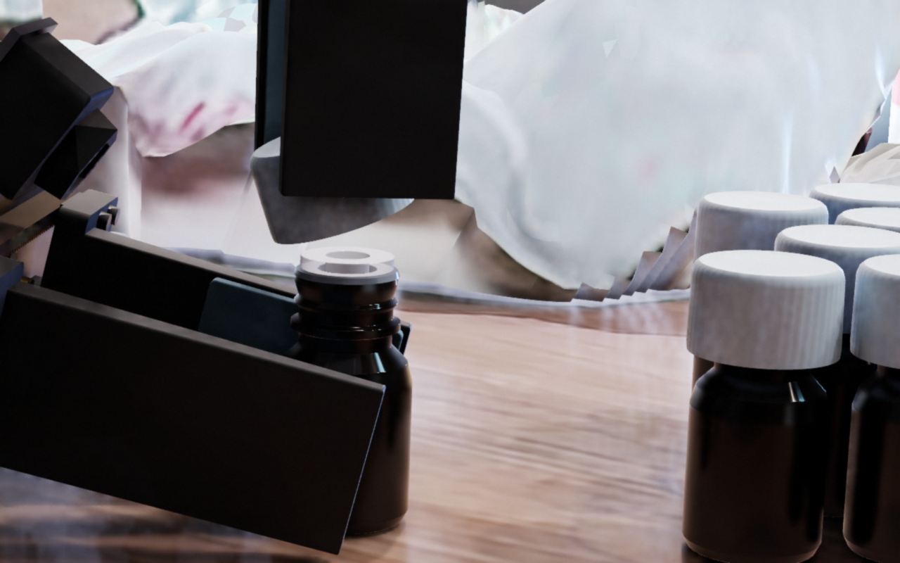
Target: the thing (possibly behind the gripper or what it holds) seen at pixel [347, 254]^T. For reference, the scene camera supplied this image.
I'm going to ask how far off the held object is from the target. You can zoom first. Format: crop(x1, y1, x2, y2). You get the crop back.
crop(240, 90, 490, 340)
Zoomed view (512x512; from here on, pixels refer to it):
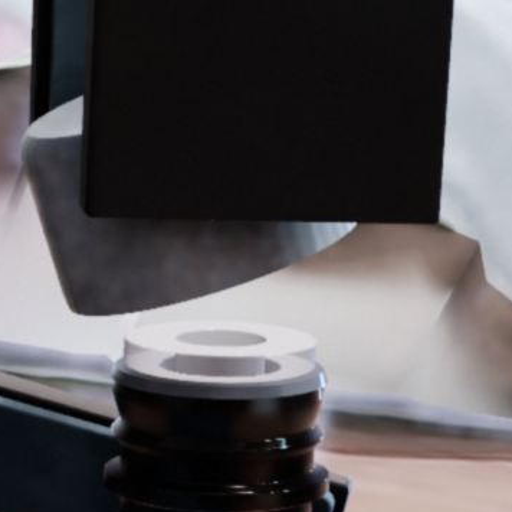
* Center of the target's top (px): x=220, y=337
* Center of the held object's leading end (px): x=213, y=260
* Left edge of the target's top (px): x=123, y=335
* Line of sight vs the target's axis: 79°
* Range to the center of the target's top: 40.7 cm
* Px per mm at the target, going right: 11.4
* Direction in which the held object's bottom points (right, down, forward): [0.29, 0.93, 0.24]
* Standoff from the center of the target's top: 6.0 mm
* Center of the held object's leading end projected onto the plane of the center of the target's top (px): x=211, y=327
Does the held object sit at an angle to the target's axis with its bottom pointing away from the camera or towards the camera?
Away
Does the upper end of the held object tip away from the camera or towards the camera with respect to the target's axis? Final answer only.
Towards
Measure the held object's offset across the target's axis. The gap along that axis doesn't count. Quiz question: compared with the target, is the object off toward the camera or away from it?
Away from it
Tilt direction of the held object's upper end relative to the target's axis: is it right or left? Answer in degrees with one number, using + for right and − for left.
-19
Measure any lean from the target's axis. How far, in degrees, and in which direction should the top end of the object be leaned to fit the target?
19° to the right
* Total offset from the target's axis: 5.0 mm
